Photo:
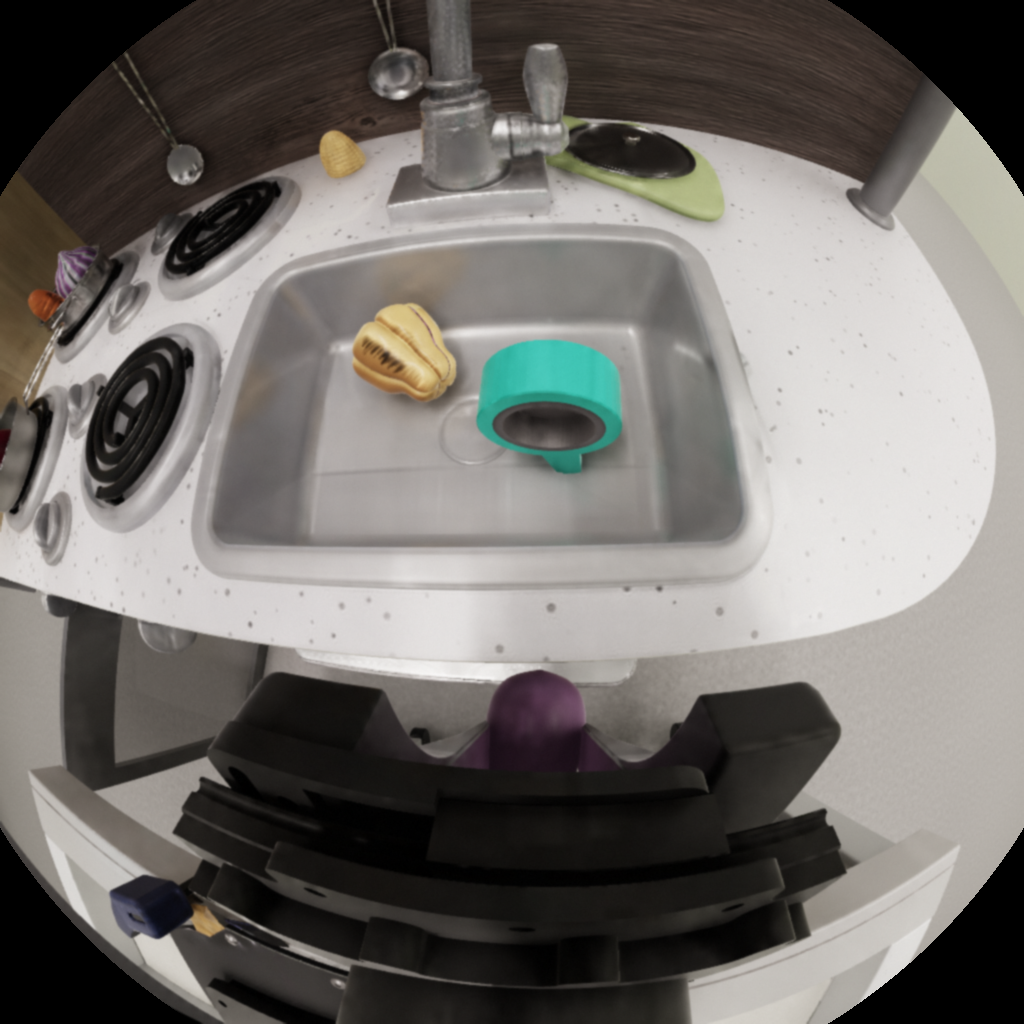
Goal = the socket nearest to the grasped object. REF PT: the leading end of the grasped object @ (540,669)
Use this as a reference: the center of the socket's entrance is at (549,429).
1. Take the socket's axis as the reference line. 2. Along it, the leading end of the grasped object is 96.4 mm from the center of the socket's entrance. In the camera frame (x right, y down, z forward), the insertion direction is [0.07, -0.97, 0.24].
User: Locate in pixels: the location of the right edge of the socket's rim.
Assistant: (595,431)
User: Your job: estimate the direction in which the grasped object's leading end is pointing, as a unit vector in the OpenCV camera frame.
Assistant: [0.08, -0.96, 0.27]
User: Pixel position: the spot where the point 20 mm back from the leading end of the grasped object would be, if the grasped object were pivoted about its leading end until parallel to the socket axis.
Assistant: (536,719)
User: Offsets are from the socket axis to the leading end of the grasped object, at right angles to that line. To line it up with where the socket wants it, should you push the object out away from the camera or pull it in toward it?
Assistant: Pull in
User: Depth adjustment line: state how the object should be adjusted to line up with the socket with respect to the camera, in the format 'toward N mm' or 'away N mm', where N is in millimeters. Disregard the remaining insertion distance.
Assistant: toward 2 mm
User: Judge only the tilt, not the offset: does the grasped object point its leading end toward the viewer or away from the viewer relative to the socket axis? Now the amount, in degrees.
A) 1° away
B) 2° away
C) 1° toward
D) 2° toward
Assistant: B
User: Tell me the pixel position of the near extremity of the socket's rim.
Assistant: (549,406)
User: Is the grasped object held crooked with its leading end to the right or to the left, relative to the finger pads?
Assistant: right
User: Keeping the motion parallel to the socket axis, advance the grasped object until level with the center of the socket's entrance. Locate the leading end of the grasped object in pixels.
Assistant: (553,431)
